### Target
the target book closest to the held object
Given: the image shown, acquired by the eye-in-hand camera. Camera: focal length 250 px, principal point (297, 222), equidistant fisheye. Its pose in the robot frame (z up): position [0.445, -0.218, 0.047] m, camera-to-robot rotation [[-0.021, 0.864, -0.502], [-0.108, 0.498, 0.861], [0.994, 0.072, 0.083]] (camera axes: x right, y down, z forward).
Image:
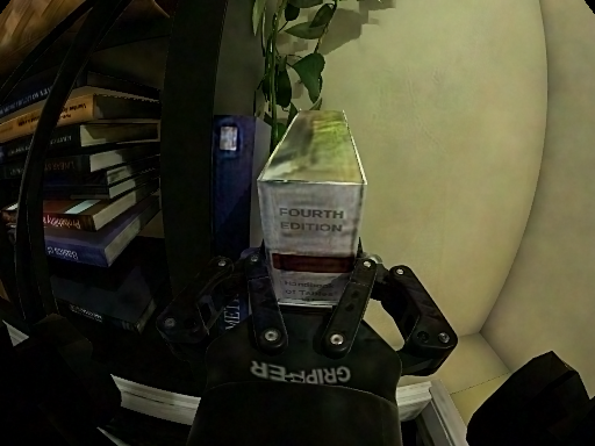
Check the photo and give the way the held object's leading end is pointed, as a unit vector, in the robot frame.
[-0.07, 0.17, -0.98]
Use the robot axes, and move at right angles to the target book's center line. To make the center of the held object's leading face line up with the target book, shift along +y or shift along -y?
+y
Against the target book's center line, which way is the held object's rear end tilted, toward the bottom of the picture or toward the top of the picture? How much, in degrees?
0 degrees
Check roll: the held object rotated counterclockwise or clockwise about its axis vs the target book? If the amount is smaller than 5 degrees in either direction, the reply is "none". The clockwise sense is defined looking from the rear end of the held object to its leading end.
counterclockwise
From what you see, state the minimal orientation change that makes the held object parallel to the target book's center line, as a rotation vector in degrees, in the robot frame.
[-10, -4, 0]
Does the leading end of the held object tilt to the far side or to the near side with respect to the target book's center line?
far side
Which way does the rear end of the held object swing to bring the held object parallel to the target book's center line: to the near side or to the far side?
far side
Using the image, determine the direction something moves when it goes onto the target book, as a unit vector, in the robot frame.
[0.00, 0.00, -1.00]
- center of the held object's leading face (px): (291, 240)
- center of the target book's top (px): (259, 238)
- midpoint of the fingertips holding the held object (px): (312, 235)
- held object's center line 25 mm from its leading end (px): (315, 241)
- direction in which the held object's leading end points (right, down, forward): [-0.99, -0.05, 0.10]
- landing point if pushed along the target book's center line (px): (257, 237)
